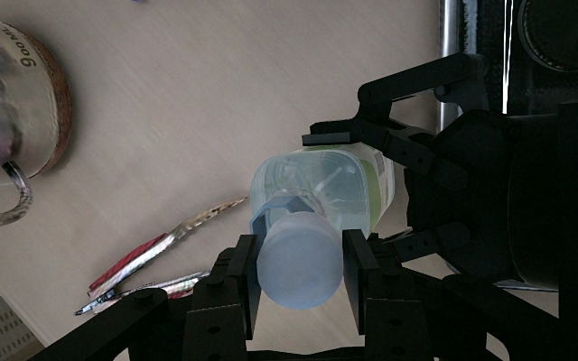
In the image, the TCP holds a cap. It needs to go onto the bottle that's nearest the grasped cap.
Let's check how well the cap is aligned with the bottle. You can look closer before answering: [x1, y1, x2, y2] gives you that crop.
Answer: [250, 141, 470, 361]
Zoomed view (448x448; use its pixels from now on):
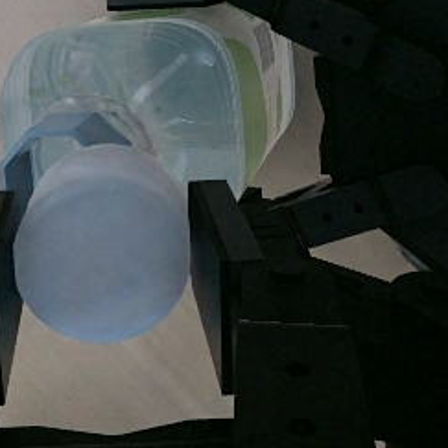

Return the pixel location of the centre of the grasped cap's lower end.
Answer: [108, 220]

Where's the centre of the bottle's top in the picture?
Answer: [56, 188]

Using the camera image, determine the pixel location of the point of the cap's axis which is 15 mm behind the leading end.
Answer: [110, 251]

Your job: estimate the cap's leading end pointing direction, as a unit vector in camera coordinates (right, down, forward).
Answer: [0.01, -0.21, 0.98]

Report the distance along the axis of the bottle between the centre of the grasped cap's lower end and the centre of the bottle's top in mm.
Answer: 8.6 mm

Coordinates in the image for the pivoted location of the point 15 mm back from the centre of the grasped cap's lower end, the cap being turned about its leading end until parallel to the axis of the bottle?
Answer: [86, 249]

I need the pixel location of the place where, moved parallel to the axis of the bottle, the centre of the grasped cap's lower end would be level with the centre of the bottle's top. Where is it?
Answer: [119, 206]

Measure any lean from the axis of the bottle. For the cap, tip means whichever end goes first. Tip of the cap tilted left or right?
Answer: Left

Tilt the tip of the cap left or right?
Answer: Right

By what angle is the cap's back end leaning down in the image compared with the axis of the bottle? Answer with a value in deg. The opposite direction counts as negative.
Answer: 0

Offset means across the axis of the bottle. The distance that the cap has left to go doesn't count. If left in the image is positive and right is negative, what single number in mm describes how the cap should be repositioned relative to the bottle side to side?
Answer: +13.6 mm

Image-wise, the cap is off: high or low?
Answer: Low
